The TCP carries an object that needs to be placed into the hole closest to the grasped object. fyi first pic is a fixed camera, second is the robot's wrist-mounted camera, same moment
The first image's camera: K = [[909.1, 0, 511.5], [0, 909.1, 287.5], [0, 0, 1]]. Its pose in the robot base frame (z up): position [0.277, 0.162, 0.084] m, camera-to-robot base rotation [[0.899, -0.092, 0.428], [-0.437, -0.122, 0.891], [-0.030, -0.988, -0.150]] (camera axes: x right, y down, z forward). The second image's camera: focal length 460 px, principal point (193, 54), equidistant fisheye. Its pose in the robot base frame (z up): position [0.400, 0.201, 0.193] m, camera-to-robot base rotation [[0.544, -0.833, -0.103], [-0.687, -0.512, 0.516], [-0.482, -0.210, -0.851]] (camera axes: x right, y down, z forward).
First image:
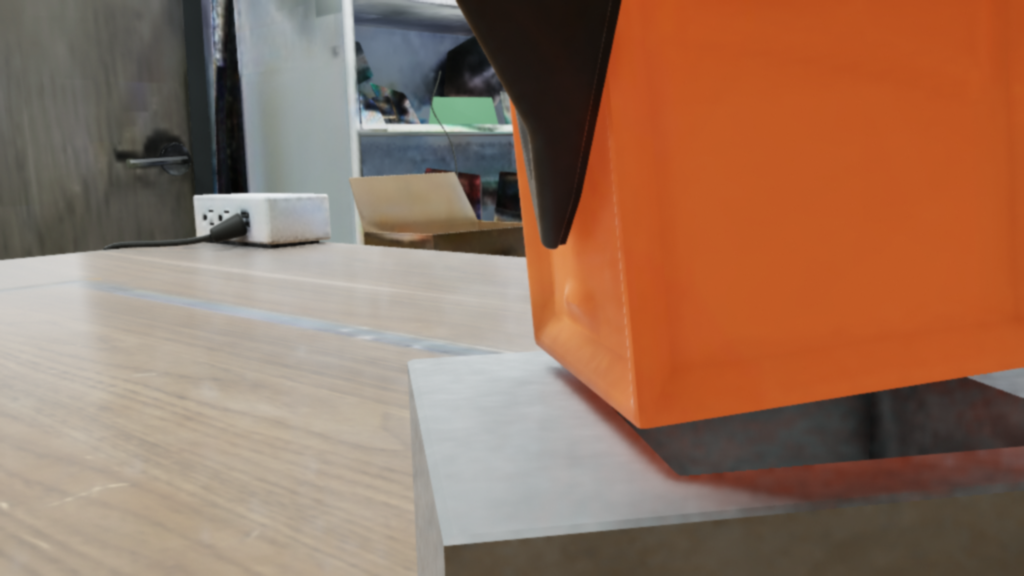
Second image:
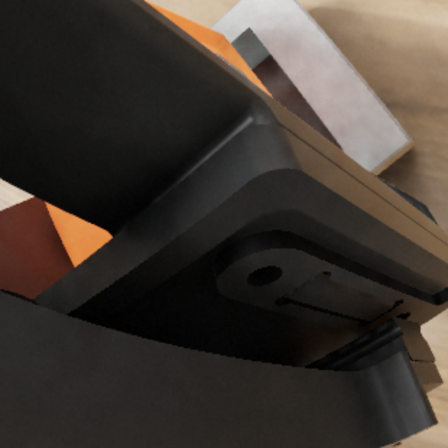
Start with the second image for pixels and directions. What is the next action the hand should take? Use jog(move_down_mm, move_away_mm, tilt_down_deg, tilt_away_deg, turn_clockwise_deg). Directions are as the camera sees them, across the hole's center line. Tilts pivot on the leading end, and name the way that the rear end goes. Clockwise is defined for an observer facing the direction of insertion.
jog(-3.7, -4.7, -2, -4, 2)
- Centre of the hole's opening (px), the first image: (799, 393)
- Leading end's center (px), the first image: (759, 351)
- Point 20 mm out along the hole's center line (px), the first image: (801, 253)
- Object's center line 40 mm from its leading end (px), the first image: (739, 62)
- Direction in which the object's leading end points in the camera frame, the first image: [0.11, 0.99, 0.14]
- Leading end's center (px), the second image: (211, 144)
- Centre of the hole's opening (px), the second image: (233, 136)
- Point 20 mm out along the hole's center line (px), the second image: (206, 132)
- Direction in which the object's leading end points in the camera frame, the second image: [0.55, 0.18, 0.82]
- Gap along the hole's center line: 0.64 cm
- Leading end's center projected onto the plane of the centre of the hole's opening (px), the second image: (220, 145)
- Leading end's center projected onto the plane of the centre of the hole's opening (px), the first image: (758, 395)
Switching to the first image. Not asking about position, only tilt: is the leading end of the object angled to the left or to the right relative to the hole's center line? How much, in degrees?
Right, 4.4°
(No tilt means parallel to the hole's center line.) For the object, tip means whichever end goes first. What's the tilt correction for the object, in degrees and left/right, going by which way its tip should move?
4.4° left
